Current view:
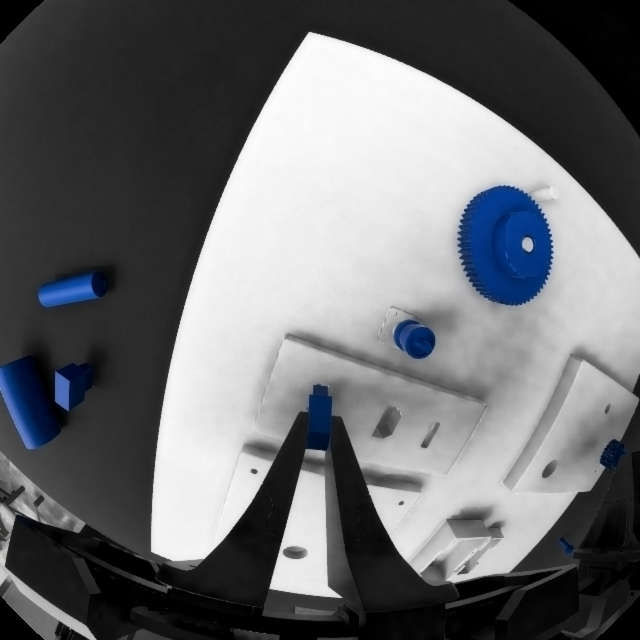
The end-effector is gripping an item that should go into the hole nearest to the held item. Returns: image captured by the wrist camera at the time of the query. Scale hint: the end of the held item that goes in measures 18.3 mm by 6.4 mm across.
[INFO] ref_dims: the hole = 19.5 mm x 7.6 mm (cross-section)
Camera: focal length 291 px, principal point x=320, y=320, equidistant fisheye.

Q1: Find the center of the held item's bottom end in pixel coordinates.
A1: x=318, y=402

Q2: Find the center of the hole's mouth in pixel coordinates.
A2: x=317, y=403

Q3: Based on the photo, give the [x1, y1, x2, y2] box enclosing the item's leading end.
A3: [309, 384, 327, 417]

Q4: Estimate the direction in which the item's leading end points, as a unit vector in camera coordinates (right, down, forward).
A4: [0.01, -0.34, 0.94]

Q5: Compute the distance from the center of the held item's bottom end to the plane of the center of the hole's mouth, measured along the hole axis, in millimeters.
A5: 2.5

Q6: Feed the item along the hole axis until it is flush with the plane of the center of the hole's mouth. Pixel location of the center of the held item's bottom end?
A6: x=318, y=399

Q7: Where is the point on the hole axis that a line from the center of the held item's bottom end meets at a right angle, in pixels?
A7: x=318, y=405

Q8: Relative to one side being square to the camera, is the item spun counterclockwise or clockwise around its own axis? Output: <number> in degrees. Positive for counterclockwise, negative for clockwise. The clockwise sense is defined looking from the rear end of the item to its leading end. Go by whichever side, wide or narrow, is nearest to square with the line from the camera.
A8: -5

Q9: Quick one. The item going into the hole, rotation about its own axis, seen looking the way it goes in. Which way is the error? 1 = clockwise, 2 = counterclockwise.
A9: 2

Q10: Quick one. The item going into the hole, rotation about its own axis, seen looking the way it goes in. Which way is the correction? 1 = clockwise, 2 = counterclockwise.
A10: 1

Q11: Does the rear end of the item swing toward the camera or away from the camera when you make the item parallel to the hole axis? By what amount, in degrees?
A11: 9° toward

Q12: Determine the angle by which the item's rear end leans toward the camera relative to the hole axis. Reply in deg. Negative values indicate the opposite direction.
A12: -9

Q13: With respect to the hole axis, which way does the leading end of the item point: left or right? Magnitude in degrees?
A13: 4° right

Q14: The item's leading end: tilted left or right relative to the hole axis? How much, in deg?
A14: 4° right

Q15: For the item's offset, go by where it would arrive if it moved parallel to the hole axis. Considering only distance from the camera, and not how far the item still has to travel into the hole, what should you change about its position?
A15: Move it farther from the camera

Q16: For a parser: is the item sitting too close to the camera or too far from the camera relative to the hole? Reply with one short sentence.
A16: It is too close to the camera.
